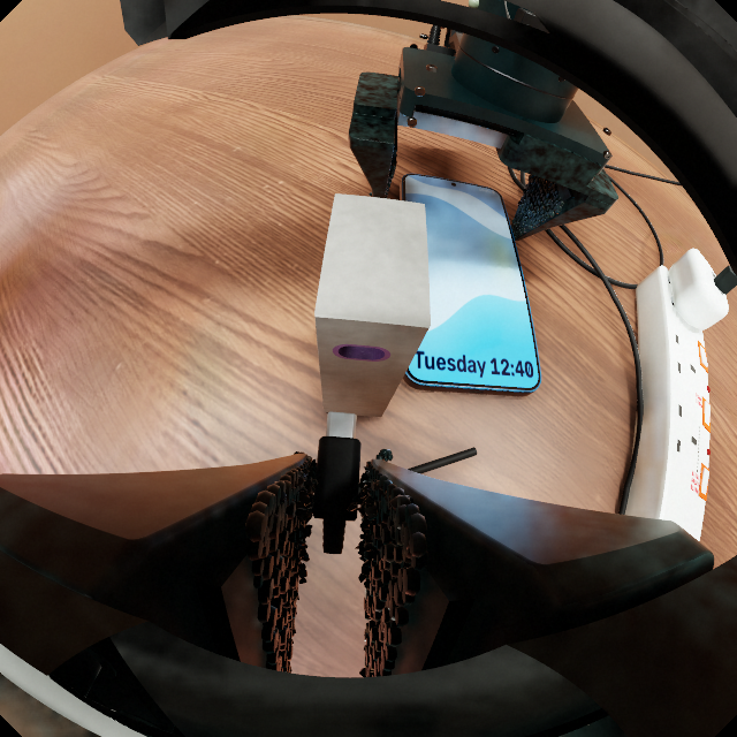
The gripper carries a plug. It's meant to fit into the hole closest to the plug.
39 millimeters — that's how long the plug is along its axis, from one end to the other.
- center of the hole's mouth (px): [361, 353]
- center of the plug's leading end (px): [342, 413]
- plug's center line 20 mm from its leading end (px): [337, 483]
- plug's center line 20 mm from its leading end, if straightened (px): [336, 483]
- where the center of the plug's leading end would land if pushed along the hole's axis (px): [346, 364]

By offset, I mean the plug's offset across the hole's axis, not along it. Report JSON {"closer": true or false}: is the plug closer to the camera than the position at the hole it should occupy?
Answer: {"closer": false}

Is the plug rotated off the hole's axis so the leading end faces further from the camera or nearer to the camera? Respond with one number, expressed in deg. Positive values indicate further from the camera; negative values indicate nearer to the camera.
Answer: 4
